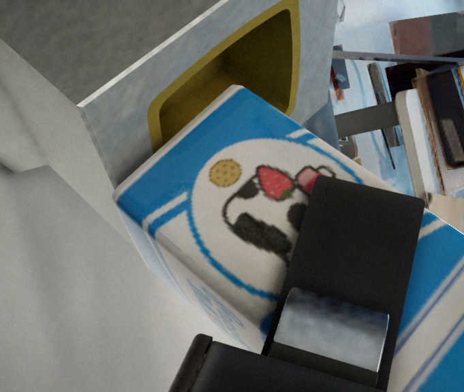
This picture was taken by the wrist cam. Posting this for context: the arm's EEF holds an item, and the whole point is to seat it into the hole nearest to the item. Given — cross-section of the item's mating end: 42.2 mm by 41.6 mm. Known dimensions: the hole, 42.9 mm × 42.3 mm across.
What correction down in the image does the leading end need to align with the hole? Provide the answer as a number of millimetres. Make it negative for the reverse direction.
-20.0

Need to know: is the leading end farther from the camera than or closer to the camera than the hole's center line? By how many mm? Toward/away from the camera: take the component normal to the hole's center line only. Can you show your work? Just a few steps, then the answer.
Leading end at (186, 177), hole at (233, 109)
Gap along the axis ≈ 2.4 mm
Pushed straight in, it lands at (179, 171)
Its miss has a component of 2.5 px closer to the camera
Scale that way ≈ 1.98 px/mm
Offset = 2.5 / 1.98 = 1.3 mm
=> 1.3 mm closer

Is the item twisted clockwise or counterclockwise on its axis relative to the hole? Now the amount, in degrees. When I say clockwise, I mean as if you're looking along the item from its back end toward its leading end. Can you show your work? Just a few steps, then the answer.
Across its leading end, its midline runs from (126, 233) to (240, 126)
Matched to the hole, that would run from (126, 232) to (240, 127)
So it's rolled about 2° counterclockwise
=> 2 degrees counterclockwise

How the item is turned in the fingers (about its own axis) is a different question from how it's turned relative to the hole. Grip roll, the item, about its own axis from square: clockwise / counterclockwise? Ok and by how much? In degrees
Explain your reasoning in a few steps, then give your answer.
Across its leading end, its midline runs from (126, 233) to (240, 126)
Square in the fingers, that would run from (127, 233) to (240, 125)
So it's rolled about 1° clockwise
=> 1 degree clockwise

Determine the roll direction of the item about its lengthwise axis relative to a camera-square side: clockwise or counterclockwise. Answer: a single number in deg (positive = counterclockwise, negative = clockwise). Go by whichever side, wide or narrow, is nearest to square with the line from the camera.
-18

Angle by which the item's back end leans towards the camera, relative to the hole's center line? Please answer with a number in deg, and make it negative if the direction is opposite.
-1

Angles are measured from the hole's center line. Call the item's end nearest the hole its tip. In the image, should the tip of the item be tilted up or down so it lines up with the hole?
up

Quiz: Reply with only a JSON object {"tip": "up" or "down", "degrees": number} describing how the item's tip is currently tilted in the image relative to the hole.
{"tip": "down", "degrees": 3}
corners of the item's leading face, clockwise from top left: (104, 193), (234, 76), (245, 166), (144, 265)
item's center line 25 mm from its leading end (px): (263, 237)
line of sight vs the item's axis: 63 degrees
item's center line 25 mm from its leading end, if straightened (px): (260, 241)
